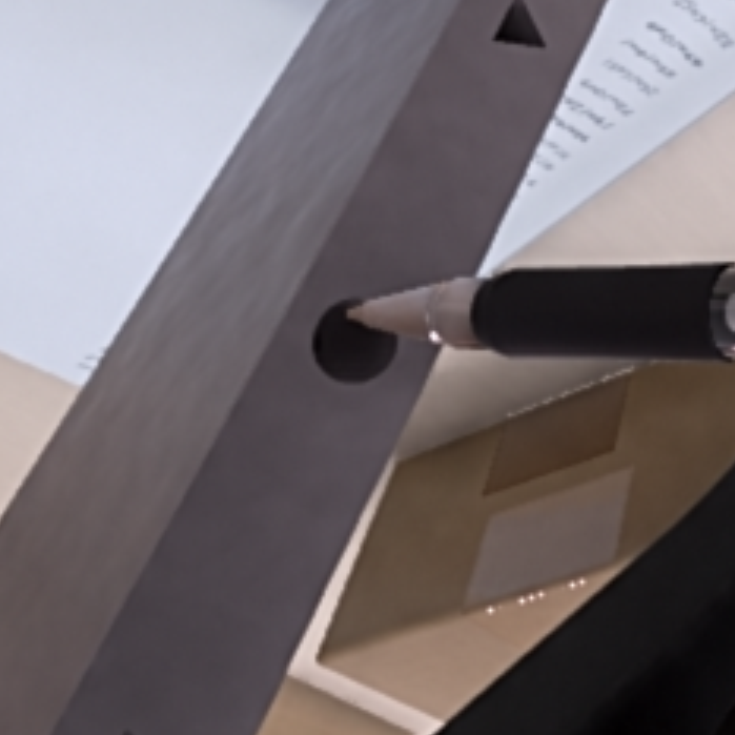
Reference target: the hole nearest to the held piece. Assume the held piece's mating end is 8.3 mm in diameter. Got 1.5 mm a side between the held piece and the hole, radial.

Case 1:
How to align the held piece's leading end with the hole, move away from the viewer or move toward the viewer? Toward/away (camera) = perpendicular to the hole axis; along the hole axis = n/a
away
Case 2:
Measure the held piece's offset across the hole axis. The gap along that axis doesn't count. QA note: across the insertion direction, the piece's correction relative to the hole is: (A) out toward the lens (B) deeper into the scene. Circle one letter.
B
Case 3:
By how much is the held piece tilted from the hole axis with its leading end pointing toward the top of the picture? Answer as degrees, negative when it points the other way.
1.4
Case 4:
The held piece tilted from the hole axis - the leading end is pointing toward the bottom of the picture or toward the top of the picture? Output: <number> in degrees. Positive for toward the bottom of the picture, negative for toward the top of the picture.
-1.4
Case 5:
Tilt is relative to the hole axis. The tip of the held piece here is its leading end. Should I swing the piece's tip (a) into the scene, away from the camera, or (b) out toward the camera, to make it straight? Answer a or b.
a
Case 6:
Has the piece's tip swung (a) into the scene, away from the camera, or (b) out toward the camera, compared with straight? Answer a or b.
b
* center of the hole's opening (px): [356, 340]
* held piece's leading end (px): [349, 313]
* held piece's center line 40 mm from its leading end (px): [630, 313]
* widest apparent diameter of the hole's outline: 90 px
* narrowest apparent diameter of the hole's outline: 83 px
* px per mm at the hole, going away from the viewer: 7.6
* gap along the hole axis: 11 mm
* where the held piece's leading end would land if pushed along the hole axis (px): [301, 315]
